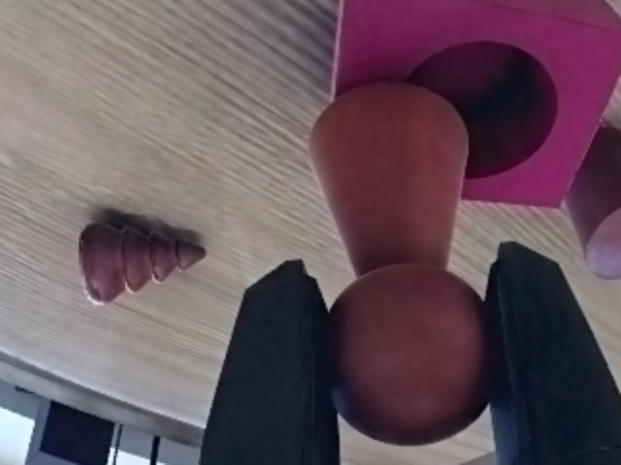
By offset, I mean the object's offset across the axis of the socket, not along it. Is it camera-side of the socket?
No.
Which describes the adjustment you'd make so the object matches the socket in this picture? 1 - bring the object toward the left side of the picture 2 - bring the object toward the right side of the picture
2
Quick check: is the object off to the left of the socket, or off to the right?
It's off to the left.
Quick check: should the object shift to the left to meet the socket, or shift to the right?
It should shift to the right.
